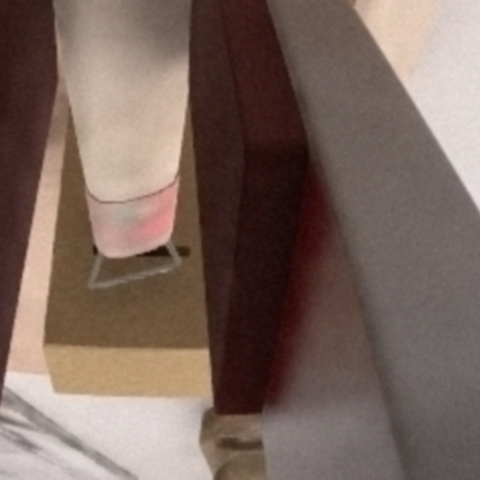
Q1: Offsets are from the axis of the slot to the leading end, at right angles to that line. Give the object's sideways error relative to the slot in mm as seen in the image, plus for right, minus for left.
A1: -1.3 mm
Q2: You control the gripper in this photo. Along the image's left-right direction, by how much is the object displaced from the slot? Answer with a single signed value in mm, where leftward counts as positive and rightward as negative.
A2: +1.3 mm
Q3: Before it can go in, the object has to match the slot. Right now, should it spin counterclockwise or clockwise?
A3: clockwise
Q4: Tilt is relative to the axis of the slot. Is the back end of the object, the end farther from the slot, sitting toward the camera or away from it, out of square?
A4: Toward the camera
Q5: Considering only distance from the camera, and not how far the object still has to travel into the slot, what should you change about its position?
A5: Move it farther from the camera
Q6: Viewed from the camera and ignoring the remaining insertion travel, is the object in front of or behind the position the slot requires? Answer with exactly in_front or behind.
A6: in_front
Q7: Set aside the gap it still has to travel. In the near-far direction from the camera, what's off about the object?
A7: It's too near the camera.
